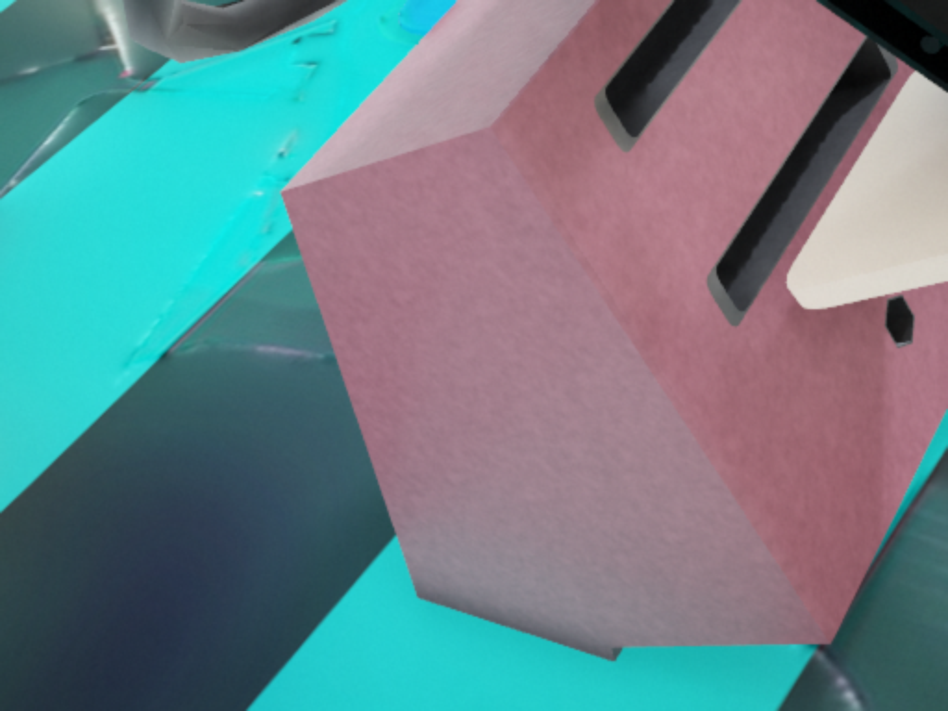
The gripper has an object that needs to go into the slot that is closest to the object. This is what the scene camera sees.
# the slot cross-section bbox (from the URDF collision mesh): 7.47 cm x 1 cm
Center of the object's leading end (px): [856, 181]
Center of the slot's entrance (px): [809, 165]
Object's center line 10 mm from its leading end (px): [902, 168]
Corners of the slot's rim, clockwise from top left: [870, 32], [893, 74], [741, 316], [713, 271]
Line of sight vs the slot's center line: 57 degrees
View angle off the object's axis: 55 degrees
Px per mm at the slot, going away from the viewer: 3.1
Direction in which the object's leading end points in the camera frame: [-0.64, 0.16, 0.75]
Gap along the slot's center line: 8.5 mm
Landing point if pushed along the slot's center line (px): [816, 190]
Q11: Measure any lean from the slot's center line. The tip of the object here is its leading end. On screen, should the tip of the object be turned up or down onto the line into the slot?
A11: up
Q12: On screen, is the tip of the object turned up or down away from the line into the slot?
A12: down
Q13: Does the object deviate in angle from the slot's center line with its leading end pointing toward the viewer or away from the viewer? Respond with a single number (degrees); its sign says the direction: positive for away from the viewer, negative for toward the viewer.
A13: 3
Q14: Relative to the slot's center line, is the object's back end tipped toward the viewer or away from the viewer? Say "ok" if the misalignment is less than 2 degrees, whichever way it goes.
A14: Toward
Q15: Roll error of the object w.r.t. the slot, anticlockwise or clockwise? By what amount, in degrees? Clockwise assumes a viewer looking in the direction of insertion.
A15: Anticlockwise, 1 degree
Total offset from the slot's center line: 4.8 mm
